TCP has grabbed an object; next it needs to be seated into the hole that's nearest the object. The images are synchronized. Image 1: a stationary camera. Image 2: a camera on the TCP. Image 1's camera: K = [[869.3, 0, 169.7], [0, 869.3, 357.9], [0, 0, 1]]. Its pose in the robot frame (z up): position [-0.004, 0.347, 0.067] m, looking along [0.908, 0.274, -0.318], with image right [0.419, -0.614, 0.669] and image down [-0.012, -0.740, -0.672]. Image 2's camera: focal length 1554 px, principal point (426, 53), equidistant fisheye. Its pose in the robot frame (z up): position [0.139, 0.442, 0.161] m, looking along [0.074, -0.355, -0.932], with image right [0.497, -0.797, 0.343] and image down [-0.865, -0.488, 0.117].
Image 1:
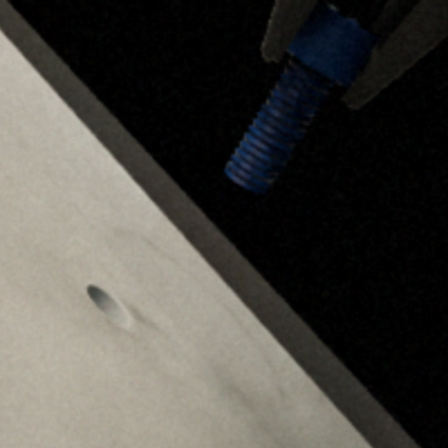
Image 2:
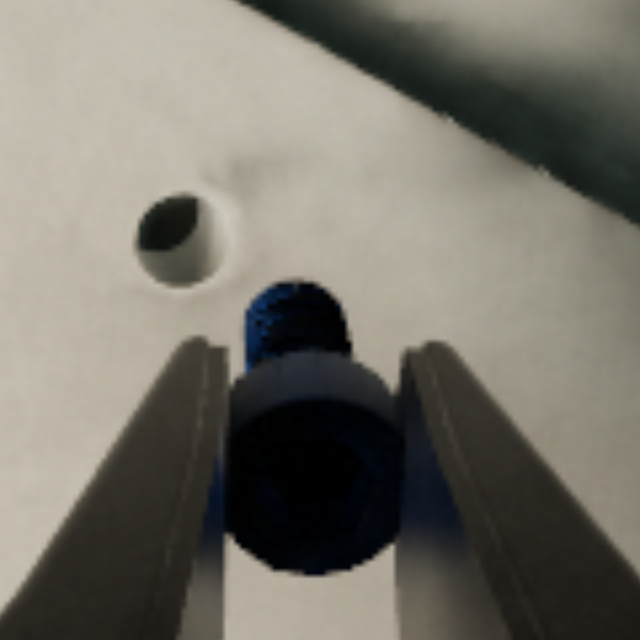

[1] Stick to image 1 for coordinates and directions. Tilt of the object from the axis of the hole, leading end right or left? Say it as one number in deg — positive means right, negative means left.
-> +12
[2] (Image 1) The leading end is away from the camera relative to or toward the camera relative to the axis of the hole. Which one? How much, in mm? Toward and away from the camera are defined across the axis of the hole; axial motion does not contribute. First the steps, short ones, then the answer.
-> Image 1: leading end at (245, 181), hole at (108, 304)
Image 2: leading end at (294, 325), hole at (183, 240)
Let g be the gap along the axis, d the offset away from image 1's camera, and s the offset to the right in image 1
s ≈ 2.5 mm
In image 1 it looks 28.7 mm out along the axis: 0.95 g + 0.32 d = 28.7
In image 2 it looks 10.4 mm out along the axis: 0.3 g - 0.65 d + 0.7 s = 10.4
Solving: g = 30.0 mm, d = 0.6 mm
Final answer: Away, 0.6 mm
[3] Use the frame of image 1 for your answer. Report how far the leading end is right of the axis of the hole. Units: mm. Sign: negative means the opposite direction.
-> +2.5
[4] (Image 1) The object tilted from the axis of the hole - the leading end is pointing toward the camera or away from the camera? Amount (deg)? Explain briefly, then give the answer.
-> If it were straight, the object would be seen about 83° from end-on
It's seen about 77° from end-on
Its tail end leans 83 - 77 = 6° toward the camera, so its leading end points away from the camera
Final answer: Away, 6 degrees
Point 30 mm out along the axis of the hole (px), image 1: (233, 171)
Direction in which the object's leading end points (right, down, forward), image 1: [-0.49, 0.76, 0.43]
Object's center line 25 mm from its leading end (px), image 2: (313, 470)
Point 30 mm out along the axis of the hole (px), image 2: (260, 331)
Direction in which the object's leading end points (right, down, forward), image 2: [-0.13, -0.19, 0.97]
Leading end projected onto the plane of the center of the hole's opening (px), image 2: (210, 235)
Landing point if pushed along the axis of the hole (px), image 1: (120, 313)
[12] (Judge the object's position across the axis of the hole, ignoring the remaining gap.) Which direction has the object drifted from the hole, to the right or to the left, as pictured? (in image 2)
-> It has drifted to the right.
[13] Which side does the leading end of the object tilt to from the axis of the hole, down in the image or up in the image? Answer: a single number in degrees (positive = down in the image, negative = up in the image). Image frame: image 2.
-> -4
